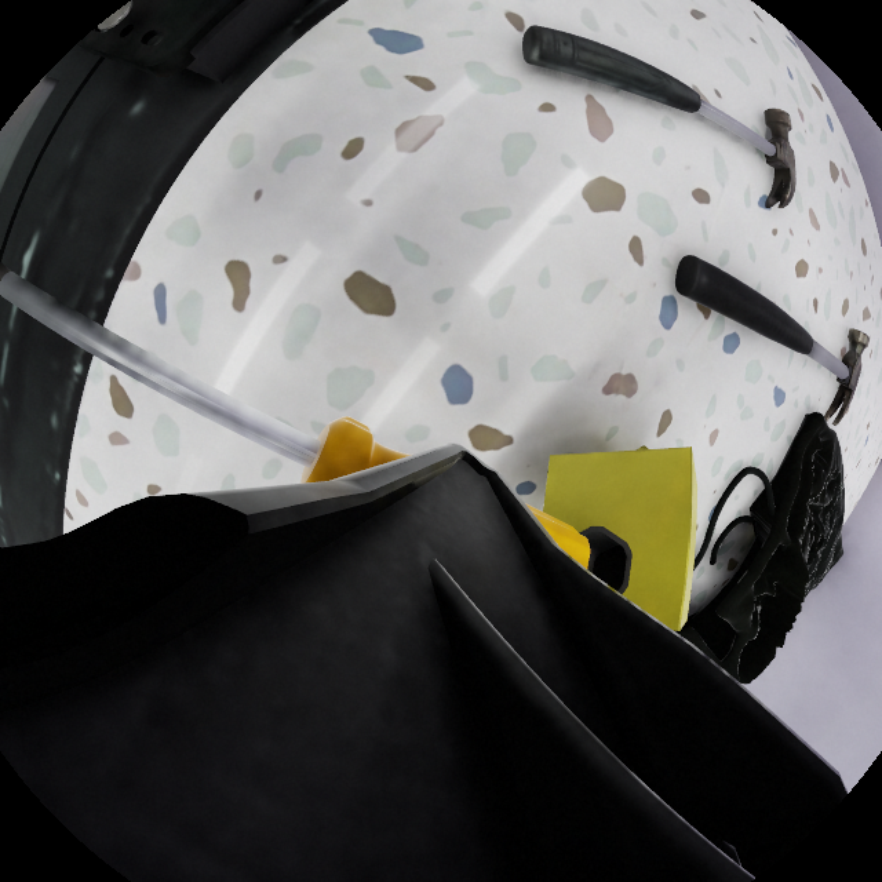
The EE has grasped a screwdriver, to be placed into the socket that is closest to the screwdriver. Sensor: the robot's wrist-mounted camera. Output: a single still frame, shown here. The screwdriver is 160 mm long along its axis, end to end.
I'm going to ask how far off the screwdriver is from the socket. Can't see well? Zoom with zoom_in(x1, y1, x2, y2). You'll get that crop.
zoom_in(520, 490, 660, 630)
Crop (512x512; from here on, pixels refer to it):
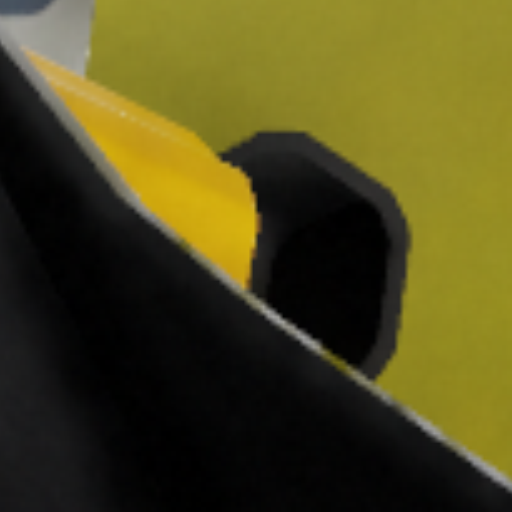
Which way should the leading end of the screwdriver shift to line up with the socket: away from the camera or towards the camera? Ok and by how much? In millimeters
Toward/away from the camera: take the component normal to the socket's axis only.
towards, 2.1 mm
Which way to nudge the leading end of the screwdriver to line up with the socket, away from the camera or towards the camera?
towards
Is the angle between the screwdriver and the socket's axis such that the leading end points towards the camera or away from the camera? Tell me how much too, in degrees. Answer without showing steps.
towards, 18°
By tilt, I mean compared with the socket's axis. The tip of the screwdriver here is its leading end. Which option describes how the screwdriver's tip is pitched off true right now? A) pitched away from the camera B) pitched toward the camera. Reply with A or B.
B
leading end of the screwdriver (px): (169, 257)
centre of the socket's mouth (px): (265, 281)
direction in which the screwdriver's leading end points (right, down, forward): [0.80, 0.43, 0.43]
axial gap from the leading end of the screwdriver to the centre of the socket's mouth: 17.7 mm
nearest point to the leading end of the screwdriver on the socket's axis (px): (194, 263)
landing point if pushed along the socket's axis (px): (242, 276)
